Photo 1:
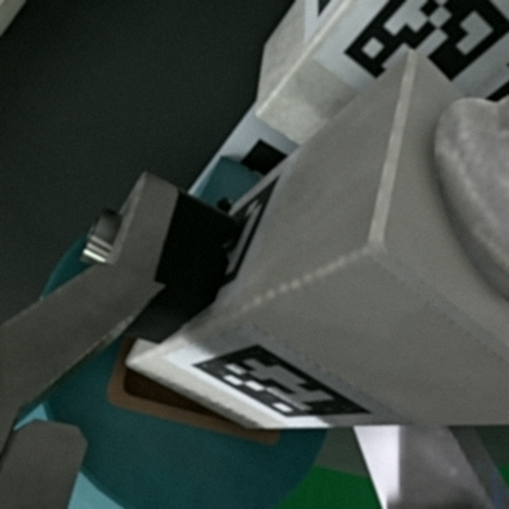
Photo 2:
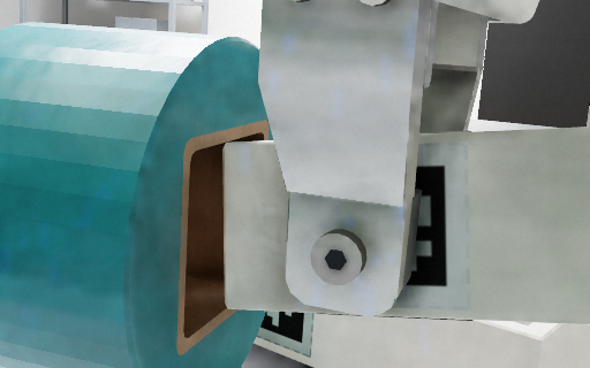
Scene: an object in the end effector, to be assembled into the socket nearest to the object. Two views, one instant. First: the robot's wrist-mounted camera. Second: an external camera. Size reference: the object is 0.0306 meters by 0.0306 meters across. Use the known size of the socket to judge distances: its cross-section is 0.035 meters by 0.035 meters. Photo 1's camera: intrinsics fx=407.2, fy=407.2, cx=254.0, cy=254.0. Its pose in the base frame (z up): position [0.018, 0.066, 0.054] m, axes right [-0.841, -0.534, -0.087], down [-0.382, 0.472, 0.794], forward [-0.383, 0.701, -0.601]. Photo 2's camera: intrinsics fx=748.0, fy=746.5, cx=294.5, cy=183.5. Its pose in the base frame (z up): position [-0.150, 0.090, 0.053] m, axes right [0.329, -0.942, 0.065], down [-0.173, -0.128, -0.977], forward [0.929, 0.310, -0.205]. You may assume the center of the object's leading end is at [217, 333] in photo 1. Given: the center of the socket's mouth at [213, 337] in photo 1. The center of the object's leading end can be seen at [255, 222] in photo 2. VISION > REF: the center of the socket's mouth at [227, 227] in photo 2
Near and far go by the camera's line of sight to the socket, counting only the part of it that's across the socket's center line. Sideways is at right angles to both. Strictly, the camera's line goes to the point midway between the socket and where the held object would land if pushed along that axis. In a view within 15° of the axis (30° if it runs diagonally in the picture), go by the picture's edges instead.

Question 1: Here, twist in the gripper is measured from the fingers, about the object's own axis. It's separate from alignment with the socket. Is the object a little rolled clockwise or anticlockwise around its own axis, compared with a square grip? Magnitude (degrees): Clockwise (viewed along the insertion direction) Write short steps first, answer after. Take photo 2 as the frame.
Across its leading end, its midline runs from [254, 146] to [256, 298]
Square in the fingers, that would run from [248, 147] to [262, 295]
So it's rolled about 11° clockwise
Final answer: clockwise, 11°
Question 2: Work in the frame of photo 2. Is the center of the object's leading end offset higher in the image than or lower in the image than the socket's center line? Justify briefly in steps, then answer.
Leading end at [255, 222], socket at [227, 227]
Gap along the axis ≈ 5.2 mm
Pushed straight in, it lands at [231, 218]
Its miss has a component of 9.2 px toward the top of the picture
Scale that way ≈ 5.03 px/mm
Offset = 9.2 / 5.03 = 1.8 mm
Final answer: higher
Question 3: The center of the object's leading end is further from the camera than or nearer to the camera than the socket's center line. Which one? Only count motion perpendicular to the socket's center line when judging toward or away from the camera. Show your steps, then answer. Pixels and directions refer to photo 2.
Photo 2: leading end at [255, 222], socket at [227, 227]
Photo 1: leading end at [217, 333], socket at [213, 337]
Let g be the gap along the axis, d the offset away from photo 2's camera, and s the offset downward in photo 2
s ≈ -1.8 mm
In photo 2 it looks 5.3 mm out along the axis: 0.92 g + 0.39 d = 5.3
In photo 1 it looks -0.4 mm across the axis (down is positive): -0.91 d - 0.42 s = -0.4
Solving: g = 5.2 mm, d = 1.3 mm
Final answer: further
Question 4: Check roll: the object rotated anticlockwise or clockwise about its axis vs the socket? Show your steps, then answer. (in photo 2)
Across its leading end, its midline runs from [254, 146] to [256, 298]
Matched to the socket, that would run from [249, 147] to [262, 295]
So it's rolled about 10° clockwise
Final answer: clockwise
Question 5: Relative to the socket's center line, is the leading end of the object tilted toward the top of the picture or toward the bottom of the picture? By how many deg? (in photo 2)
down, 8°
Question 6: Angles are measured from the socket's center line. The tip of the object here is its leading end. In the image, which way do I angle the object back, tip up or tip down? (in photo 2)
Tip up
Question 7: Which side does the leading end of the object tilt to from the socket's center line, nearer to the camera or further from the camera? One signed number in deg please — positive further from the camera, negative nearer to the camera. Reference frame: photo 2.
+3
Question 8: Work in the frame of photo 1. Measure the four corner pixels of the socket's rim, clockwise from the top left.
[161, 249], [279, 298], [270, 432], [119, 393]
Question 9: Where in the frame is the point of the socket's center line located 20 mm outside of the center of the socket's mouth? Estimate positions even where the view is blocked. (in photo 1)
[260, 304]
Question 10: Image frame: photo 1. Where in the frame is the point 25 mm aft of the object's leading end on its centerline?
[283, 305]
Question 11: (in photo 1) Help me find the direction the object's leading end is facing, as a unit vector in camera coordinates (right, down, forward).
[-0.53, 0.34, 0.78]
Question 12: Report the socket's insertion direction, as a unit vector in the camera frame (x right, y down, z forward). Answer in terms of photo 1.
[-0.53, 0.47, 0.70]
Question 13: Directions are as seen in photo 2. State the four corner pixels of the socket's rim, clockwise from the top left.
[190, 152], [264, 131], [255, 285], [183, 342]
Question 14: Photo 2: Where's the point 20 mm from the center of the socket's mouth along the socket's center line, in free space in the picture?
[323, 242]
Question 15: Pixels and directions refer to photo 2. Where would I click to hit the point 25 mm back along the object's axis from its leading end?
[378, 222]
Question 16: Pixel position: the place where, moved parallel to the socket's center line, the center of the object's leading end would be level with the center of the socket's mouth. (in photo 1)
[206, 340]
